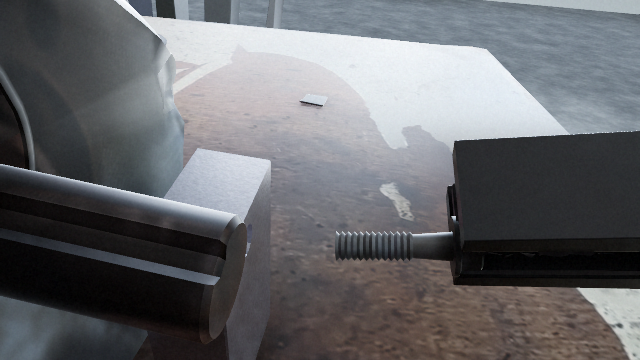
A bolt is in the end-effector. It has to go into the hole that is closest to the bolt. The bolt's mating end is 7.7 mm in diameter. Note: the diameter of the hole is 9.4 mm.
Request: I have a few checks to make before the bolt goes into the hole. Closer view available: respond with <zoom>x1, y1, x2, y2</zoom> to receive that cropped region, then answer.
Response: <zoom>210, 100, 470, 360</zoom>
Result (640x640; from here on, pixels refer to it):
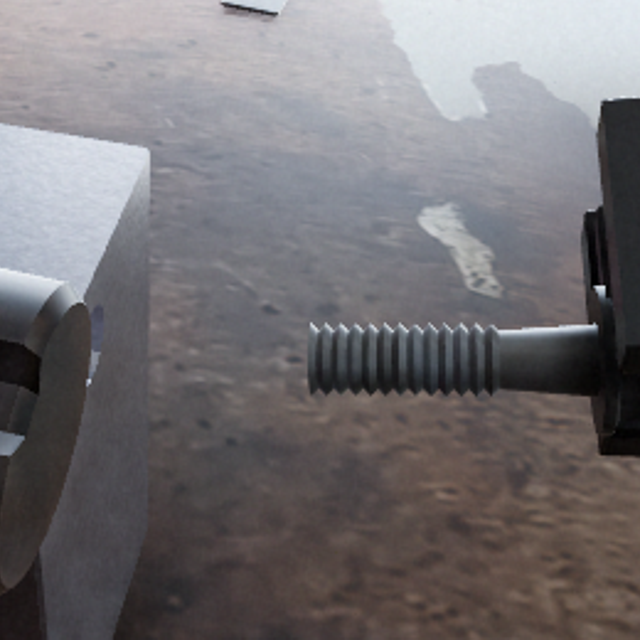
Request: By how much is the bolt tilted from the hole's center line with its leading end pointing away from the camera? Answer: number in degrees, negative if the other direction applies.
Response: 4
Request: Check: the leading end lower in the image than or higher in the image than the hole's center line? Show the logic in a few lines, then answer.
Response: Leading end at (311, 359), hole at (91, 346)
Gap along the axis ≈ 24.0 mm
Pushed straight in, it lands at (98, 320)
Its miss has a component of 26.8 px up in the image
Scale that way ≈ 9.16 px/mm
Offset = 26.8 / 9.16 = 2.9 mm
Final answer: higher
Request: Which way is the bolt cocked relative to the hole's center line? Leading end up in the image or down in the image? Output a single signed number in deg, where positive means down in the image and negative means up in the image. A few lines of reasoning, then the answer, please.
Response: Leading end at (311, 359)
30 mm back along its center line: (596, 360)
If it were straight, that would be at (590, 410)
The difference has a component of 49.1 px up in the image
At about 9.54 px/mm, that's 49.1 / 9.54 = 5.1 mm
Its rear end leans asin(5.1 / 30) = 10° that way, so its leading end points down in the image
Final answer: 10
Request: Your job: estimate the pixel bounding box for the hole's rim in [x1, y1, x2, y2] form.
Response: [78, 303, 104, 389]
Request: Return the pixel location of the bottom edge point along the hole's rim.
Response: (82, 389)
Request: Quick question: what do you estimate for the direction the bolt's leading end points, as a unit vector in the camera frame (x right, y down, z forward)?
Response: [-0.99, 0.02, 0.15]
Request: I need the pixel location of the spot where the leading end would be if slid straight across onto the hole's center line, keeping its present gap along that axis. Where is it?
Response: (306, 386)
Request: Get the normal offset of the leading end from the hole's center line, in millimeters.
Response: 3.1
